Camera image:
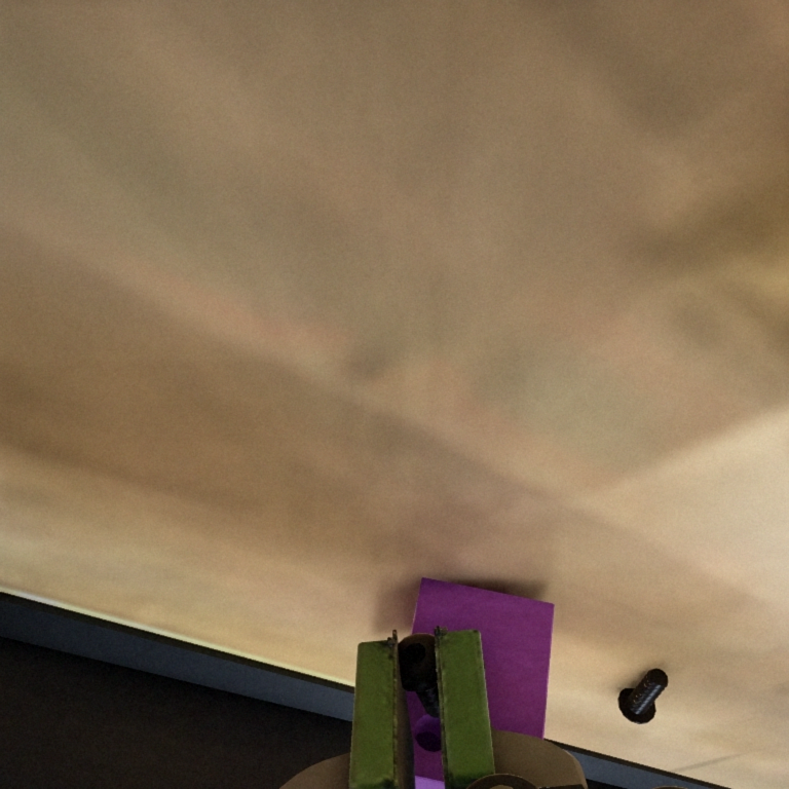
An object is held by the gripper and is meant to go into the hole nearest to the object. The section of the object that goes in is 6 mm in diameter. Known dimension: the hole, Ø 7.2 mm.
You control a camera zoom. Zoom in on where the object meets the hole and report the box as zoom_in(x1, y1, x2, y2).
zoom_in(360, 600, 540, 780)
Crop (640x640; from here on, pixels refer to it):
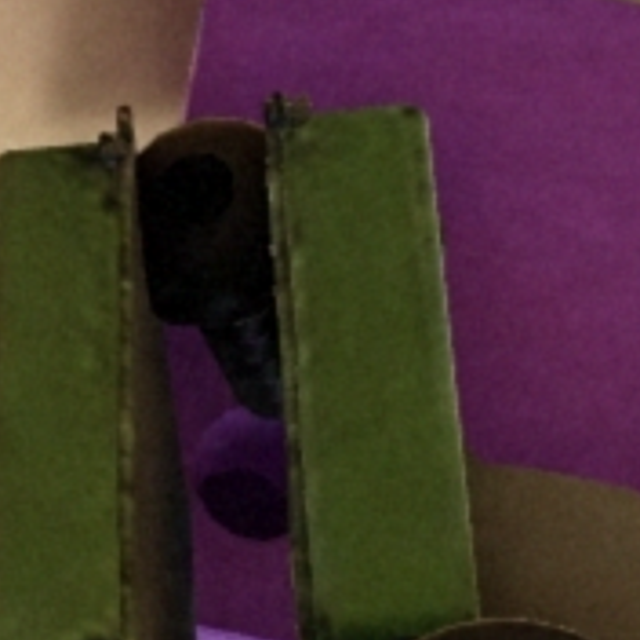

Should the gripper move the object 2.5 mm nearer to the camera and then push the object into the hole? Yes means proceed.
No. Tilt the object's back end 21° to the right, pivoting on its leading end. Then make that move, and push it straight in.

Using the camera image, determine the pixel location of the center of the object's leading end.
(286, 374)

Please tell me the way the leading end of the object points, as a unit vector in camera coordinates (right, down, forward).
[0.26, 0.69, 0.67]

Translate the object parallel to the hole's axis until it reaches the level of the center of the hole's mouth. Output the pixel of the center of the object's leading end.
(269, 427)
